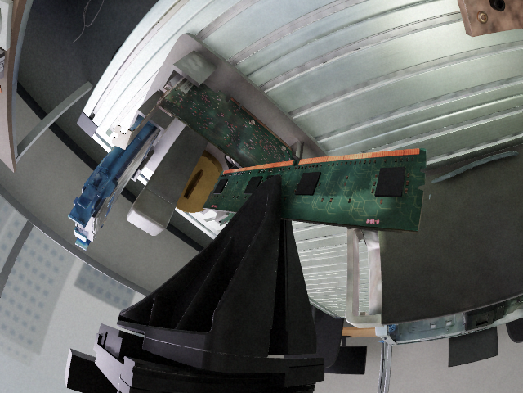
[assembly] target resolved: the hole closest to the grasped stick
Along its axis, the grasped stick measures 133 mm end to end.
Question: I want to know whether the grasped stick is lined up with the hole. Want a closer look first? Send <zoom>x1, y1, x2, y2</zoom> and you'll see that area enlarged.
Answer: <zoom>130, 70, 320, 260</zoom>
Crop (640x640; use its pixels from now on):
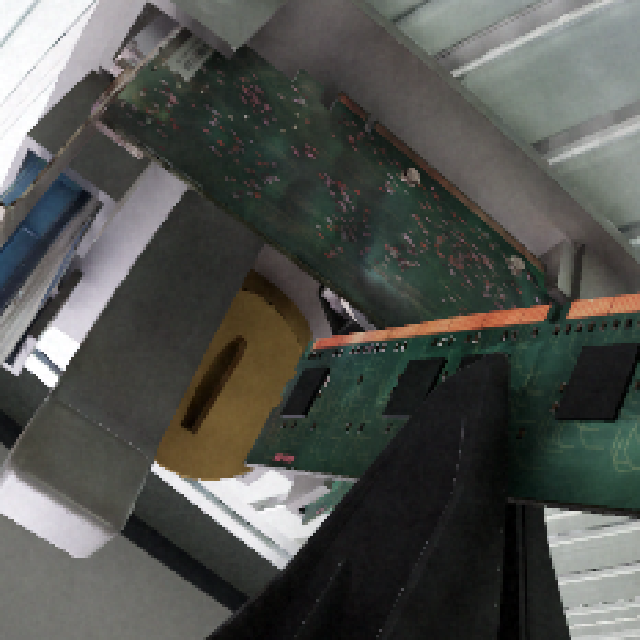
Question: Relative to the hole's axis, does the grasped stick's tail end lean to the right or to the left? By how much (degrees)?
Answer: 12° right
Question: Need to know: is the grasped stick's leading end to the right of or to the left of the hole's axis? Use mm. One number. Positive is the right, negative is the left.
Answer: -3.2
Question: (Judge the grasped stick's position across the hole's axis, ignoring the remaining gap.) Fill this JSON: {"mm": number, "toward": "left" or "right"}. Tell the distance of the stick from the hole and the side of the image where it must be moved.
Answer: {"mm": 3.2, "toward": "right"}
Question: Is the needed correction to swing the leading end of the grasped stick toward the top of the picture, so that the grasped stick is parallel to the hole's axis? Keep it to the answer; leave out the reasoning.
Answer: Yes
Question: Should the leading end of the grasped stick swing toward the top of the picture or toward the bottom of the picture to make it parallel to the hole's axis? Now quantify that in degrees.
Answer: 4° up
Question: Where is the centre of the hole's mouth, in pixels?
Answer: [213, 382]
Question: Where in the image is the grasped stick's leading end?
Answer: [279, 402]
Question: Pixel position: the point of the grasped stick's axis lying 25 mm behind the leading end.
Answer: [342, 401]
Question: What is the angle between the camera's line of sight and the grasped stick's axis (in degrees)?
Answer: 27
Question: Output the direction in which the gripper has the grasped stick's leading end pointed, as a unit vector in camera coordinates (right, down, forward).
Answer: [-0.63, -0.01, 0.77]
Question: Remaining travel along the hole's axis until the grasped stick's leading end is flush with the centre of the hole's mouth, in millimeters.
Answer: Unclear when looking along the axis: about 78 to 104 mm. A look from the side would settle it.
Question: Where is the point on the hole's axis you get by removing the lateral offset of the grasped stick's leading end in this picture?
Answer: [294, 400]
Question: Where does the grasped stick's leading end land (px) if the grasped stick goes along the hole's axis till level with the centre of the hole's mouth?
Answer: [203, 383]
